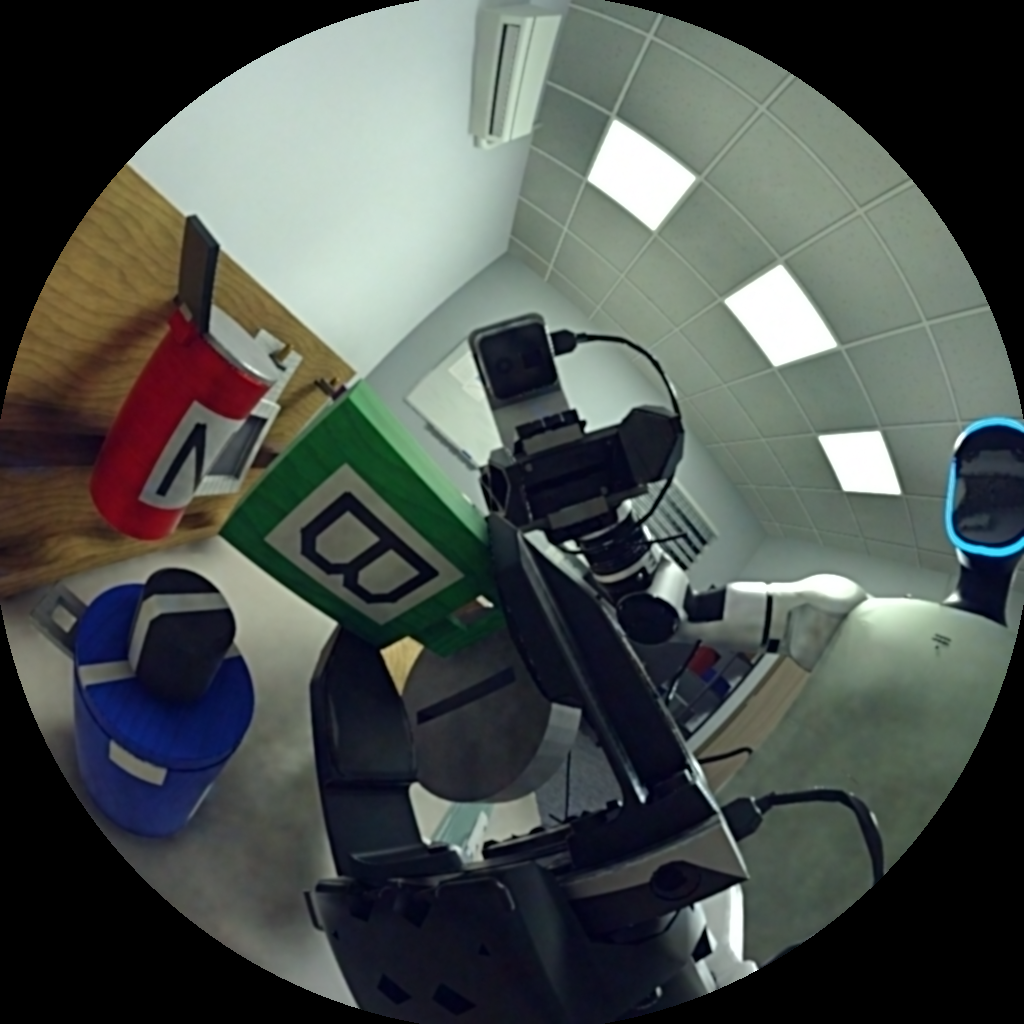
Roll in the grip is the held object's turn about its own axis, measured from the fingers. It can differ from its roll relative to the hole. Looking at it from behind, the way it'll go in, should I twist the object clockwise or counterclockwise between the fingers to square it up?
counterclockwise
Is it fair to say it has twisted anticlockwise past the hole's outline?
Yes
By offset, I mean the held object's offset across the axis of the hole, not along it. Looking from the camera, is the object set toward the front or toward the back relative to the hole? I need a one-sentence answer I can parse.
It is set toward the front.
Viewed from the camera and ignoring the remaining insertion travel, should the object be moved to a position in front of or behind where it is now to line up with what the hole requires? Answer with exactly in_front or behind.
behind
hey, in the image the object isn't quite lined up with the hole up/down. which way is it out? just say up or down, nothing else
up
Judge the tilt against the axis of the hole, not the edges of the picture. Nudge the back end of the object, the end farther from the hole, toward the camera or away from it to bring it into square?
Away from it
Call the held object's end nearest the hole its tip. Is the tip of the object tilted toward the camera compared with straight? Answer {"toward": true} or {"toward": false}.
{"toward": false}
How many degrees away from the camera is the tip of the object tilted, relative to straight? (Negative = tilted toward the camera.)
5°
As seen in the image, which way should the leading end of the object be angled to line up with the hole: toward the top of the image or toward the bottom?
top
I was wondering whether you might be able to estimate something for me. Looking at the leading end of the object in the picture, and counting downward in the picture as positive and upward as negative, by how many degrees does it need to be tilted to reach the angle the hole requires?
-4°
